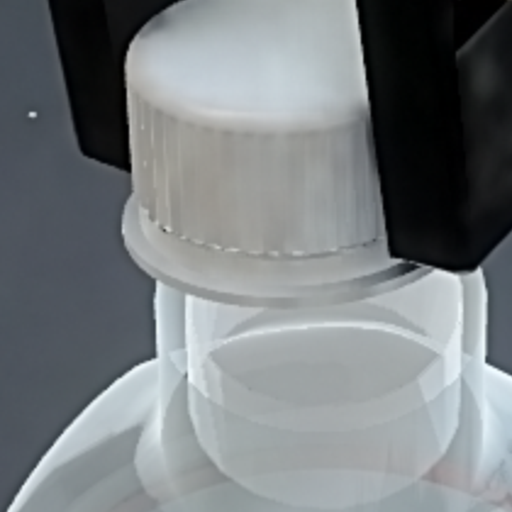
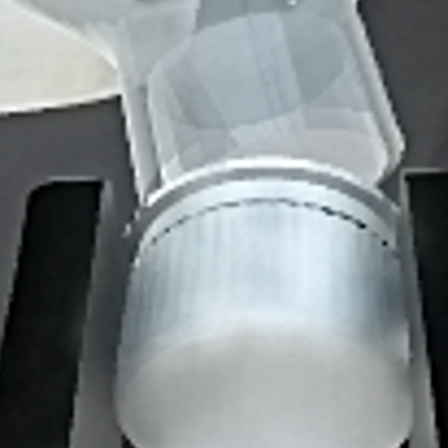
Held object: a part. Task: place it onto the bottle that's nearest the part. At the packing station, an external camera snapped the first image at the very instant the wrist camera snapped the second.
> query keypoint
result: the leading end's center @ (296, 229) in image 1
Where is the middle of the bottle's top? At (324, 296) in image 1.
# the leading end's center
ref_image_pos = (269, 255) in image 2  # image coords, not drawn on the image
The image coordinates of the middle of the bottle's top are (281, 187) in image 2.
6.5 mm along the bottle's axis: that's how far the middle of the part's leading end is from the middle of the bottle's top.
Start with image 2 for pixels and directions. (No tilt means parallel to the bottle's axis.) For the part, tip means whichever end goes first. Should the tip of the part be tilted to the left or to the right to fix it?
The tip should be tilted to the left.
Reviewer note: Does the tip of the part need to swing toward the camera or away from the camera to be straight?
The tip needs to swing 18.9° toward the camera.
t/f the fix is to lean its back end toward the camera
false
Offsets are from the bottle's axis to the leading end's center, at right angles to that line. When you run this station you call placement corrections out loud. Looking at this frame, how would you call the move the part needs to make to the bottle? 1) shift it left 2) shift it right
2
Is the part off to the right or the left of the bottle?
It's off to the left.
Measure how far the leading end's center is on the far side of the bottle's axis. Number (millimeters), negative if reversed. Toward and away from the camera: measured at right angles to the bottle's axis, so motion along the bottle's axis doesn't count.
0
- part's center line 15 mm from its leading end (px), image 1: (288, 59)
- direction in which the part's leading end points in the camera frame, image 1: [0.03, 0.87, 0.49]
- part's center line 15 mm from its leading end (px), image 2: (267, 401)
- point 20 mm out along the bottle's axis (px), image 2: (338, 392)
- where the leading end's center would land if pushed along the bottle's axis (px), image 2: (253, 193)
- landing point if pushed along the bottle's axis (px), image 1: (296, 280)
